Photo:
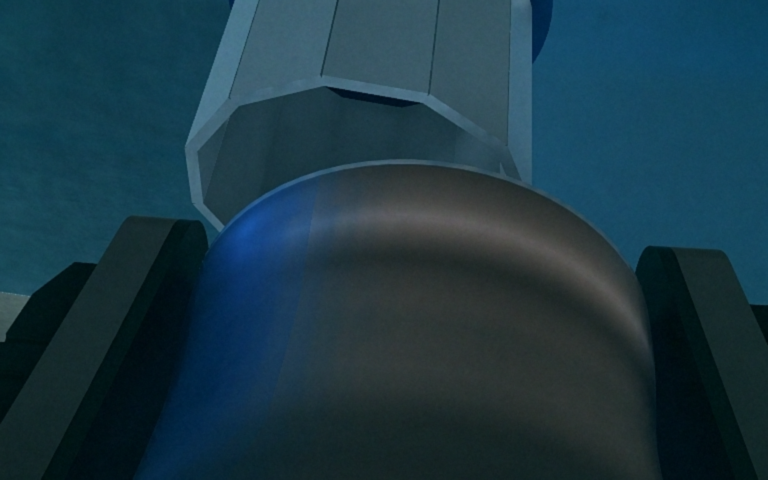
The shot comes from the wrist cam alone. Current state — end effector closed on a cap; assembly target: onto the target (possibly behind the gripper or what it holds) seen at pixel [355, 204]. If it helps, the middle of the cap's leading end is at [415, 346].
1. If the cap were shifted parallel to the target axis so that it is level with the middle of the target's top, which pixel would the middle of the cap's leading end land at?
[428, 211]
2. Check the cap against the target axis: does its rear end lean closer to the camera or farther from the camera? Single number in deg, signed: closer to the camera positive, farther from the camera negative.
15
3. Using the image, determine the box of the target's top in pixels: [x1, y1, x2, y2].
[186, 75, 530, 293]
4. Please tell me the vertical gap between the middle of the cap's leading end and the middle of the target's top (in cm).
1.76 cm
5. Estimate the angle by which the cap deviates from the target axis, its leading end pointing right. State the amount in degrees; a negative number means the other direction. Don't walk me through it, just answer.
1
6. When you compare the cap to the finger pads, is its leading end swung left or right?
Right
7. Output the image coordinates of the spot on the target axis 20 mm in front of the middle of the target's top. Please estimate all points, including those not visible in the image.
[330, 357]
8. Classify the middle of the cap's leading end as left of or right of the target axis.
Right
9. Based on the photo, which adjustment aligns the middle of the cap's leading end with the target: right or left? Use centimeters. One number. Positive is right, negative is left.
-0.86
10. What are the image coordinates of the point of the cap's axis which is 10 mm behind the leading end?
[407, 425]
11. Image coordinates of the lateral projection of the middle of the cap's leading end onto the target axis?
[333, 337]
